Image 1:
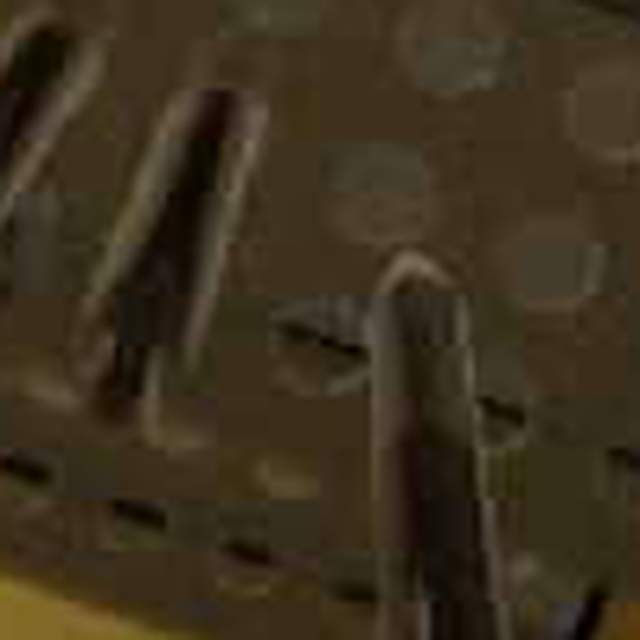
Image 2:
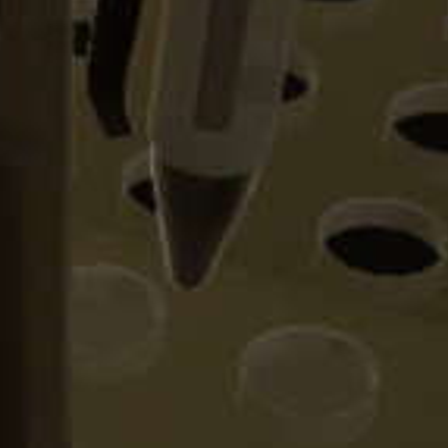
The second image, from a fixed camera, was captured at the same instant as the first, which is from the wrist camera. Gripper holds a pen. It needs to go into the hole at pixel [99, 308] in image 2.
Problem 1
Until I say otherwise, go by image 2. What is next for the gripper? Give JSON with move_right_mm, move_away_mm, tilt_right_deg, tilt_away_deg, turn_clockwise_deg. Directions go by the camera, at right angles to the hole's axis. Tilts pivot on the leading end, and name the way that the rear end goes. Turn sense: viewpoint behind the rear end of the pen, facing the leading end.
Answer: {"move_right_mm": -7.5, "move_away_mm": -3.2, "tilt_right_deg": -4, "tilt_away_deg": 0, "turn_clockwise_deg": 0}
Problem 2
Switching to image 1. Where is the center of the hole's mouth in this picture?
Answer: (386, 199)
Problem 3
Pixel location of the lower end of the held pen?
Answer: (411, 266)
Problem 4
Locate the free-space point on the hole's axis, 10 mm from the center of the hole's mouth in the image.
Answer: (389, 224)
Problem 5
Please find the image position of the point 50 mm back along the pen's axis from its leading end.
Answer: (428, 458)
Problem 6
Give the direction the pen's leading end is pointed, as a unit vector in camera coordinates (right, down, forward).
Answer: [-0.04, -0.22, 0.97]
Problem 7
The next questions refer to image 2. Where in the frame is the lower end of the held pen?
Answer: (187, 282)
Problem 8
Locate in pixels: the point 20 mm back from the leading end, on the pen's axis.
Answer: (216, 93)
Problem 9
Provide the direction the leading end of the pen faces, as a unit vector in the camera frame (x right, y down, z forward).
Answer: [-0.05, 0.77, 0.64]
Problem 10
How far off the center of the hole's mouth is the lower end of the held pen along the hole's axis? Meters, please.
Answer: 0.001 m
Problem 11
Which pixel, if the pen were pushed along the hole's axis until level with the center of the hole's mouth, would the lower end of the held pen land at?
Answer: (186, 289)
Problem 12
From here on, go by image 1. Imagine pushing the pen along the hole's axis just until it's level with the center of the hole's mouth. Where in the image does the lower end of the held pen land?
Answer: (411, 263)
